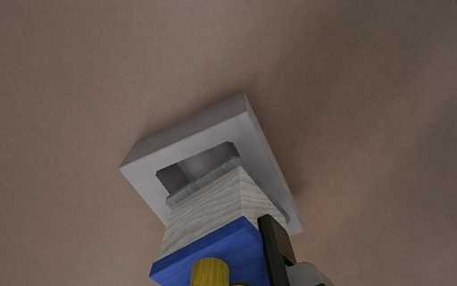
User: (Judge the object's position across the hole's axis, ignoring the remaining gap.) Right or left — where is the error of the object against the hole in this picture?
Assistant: Right

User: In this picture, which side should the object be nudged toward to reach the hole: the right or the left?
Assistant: It should be nudged toward the left.

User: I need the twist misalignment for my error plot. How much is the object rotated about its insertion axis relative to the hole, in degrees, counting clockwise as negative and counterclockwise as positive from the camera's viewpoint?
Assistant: 11°

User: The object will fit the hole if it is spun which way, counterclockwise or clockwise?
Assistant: clockwise

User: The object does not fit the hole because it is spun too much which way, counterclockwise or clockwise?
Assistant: counterclockwise
